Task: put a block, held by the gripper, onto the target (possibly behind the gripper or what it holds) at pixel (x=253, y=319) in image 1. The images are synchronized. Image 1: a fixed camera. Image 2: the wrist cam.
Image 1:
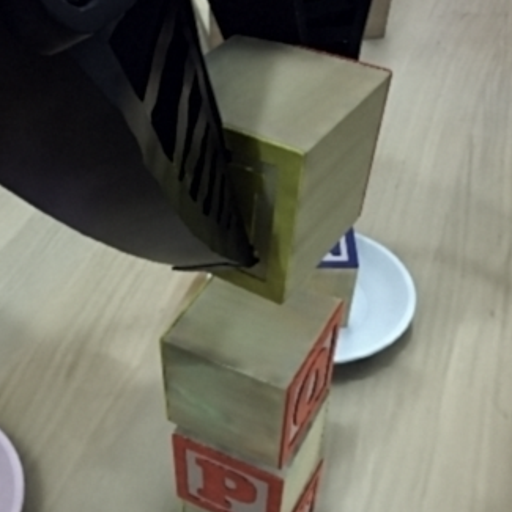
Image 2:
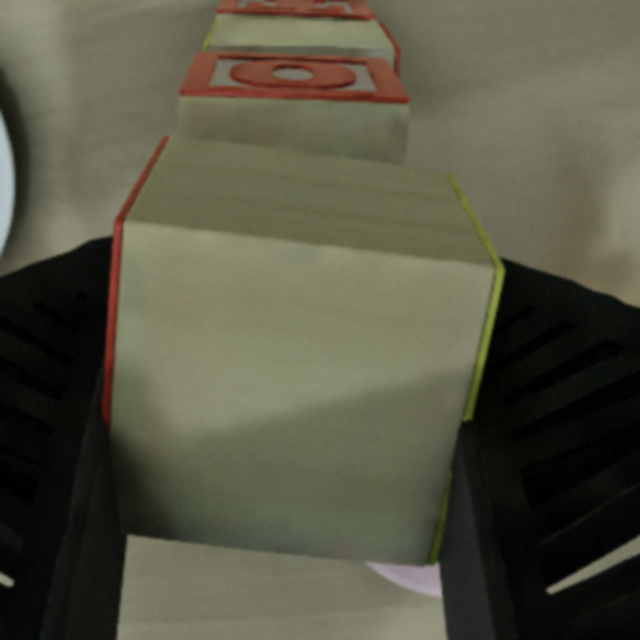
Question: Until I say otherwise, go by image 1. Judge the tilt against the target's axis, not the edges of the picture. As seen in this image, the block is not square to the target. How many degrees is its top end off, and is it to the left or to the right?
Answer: 1.9 degrees, to the right
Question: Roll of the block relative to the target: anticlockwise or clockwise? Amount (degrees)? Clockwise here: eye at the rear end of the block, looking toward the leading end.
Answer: 5.2° clockwise
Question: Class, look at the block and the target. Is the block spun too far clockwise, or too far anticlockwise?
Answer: clockwise
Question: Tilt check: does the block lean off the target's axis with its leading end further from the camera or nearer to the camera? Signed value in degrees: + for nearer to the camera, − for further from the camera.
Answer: +0.3
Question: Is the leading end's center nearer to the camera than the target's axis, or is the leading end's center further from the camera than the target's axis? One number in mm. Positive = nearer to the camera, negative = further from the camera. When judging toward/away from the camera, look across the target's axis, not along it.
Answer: -0.3
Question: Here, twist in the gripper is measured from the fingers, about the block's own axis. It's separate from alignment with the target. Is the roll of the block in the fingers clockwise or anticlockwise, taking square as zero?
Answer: clockwise
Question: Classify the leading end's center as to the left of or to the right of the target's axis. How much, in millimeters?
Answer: 0.5 mm left
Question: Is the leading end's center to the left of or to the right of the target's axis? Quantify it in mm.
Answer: 0.5 mm left
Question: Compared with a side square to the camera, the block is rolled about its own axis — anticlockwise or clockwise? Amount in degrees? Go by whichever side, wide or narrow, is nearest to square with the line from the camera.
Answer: 28.2° clockwise
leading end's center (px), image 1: x=254, y=231
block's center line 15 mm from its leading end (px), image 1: x=261, y=161
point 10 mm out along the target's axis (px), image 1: x=255, y=284
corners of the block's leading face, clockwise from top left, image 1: x=146, y=246, x=232, y=171, x=360, y=218, x=282, y=306
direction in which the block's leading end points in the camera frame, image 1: [0.03, 0.66, 0.75]
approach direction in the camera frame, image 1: [0.06, 0.66, 0.75]
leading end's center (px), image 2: x=290, y=281
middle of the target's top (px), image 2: x=289, y=207
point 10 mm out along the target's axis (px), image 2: x=290, y=234
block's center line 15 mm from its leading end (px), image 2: x=289, y=340
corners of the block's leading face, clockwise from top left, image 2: x=163, y=134, x=451, y=171, x=404, y=414, x=142, y=383
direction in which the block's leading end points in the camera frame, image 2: [0.00, -0.35, 0.94]
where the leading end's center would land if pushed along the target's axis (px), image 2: x=288, y=212
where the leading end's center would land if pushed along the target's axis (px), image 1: x=250, y=318
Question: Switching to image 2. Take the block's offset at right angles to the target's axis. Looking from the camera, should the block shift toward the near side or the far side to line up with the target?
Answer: Near side
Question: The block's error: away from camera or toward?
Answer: Away from the camera.
